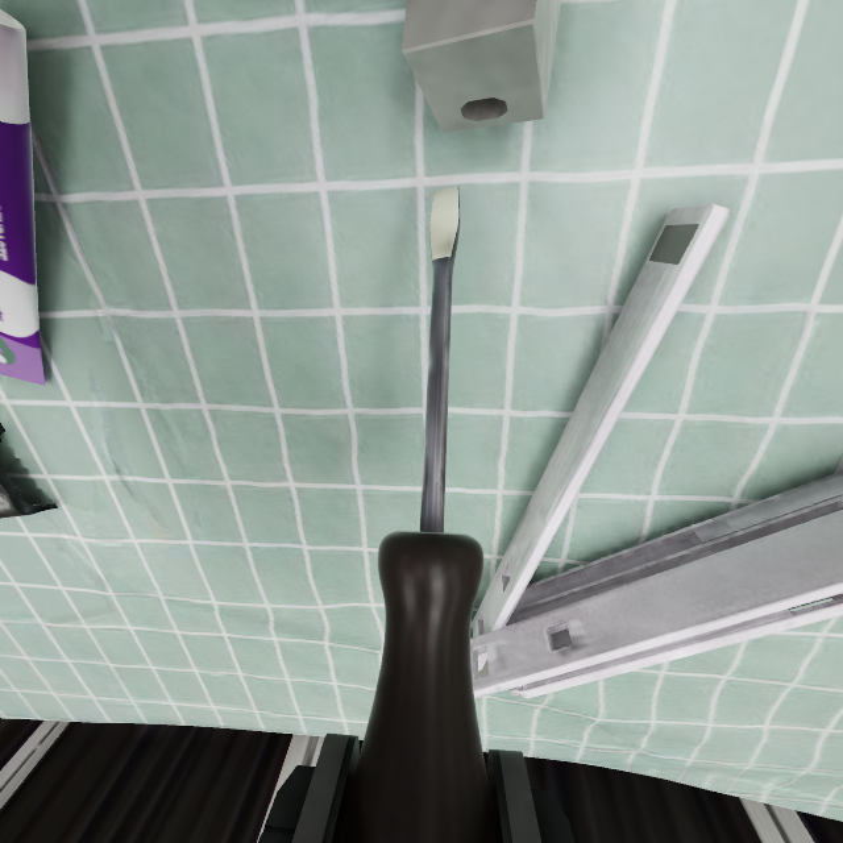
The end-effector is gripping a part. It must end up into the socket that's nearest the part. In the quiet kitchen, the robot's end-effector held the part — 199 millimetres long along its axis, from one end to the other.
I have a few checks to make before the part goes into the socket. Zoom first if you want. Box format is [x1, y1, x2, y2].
[340, 30, 600, 290]
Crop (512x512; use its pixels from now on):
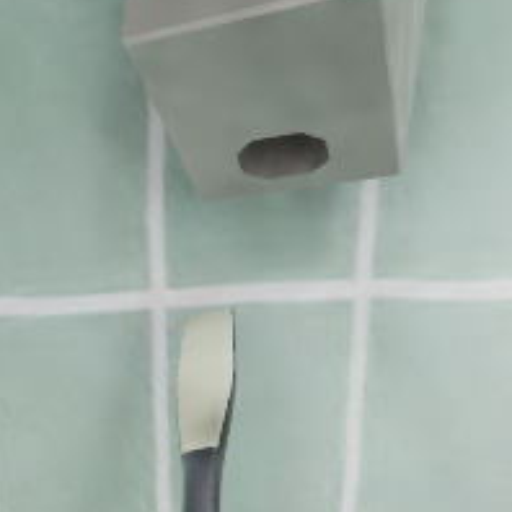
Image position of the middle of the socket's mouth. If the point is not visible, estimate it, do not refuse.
(282, 157)
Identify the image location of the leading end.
(208, 315)
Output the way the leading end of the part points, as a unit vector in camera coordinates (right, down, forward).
[0.05, -0.96, 0.26]
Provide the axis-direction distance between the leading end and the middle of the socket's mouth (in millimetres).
20.7 mm
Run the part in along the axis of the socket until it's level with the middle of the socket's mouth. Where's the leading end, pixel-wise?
(225, 171)
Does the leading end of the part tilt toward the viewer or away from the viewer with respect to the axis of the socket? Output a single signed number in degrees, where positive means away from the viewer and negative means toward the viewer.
21
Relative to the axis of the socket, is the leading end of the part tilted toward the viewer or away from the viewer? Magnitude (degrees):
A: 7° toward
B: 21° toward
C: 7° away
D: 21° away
D
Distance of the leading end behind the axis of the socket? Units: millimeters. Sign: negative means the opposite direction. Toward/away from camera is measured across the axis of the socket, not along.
4.1
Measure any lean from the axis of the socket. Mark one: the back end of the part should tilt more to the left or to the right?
left
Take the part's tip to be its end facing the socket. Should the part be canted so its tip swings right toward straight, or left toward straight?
Right
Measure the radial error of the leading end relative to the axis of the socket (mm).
9.2 mm
